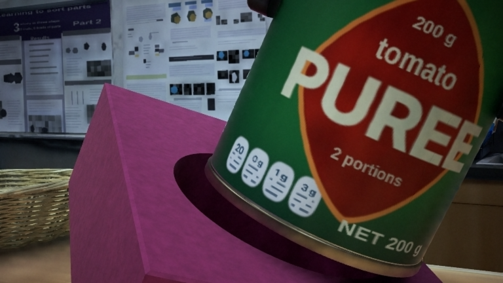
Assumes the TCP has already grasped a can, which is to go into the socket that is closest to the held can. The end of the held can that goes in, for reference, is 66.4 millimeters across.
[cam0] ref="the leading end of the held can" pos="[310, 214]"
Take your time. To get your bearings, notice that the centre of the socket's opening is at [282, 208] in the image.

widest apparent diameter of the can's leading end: 237 px
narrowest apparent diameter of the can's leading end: 56 px
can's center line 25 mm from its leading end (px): [347, 136]
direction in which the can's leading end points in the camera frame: [-0.40, 0.90, 0.17]
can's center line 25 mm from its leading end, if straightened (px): [348, 137]
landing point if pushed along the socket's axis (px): [304, 227]
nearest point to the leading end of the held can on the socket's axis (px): [288, 196]

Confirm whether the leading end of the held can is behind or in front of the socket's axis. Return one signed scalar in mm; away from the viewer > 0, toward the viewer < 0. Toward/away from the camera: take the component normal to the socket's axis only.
-6.5

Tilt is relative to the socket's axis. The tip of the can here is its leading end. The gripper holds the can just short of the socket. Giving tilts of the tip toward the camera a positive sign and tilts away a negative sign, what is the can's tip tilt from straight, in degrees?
+5°

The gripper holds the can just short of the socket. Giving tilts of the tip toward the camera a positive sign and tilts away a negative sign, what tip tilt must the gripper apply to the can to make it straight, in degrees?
-5°
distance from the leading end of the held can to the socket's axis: 10.3 mm
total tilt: 5°
